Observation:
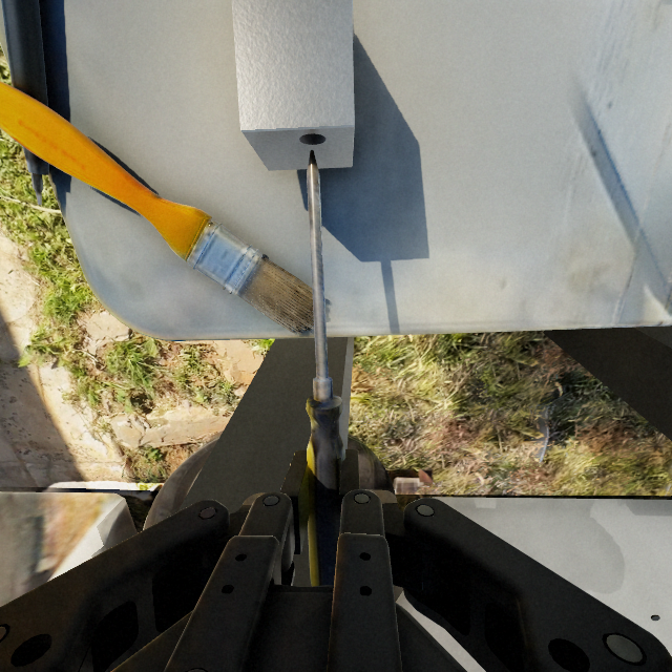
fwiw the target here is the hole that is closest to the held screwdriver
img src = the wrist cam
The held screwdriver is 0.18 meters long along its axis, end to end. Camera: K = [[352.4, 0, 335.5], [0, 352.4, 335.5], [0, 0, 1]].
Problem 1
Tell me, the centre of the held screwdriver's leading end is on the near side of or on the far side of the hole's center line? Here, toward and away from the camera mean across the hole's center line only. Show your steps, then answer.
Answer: Leading end at (311, 150), hole at (312, 139)
Gap along the axis ≈ 1.6 mm
Pushed straight in, it lands at (311, 145)
Its miss has a component of 6.3 px to the far side
Scale that way ≈ 1.13 px/mm
Offset = 6.3 / 1.13 = 5.6 mm
=> far side
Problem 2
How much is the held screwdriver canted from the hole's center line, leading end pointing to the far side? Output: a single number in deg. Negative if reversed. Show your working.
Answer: If it were straight, the held screwdriver would be seen about 71° from end-on
It's seen about 72° from end-on
Its tail end leans 72 - 71 = 1° to the far side, so its leading end points to the near side
=> -1
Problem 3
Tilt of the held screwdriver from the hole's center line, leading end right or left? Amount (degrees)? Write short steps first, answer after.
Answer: Leading end at (311, 150)
50 mm back along its center line: (317, 291)
If it were straight, that would be at (317, 291)
The difference has a component of 0.3 px left
At about 2.63 px/mm, that's 0.3 / 2.63 = 0.1 mm
Its tail end leans asin(0.1 / 50) = 0° that way
=> 0 degrees
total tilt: 1 degree
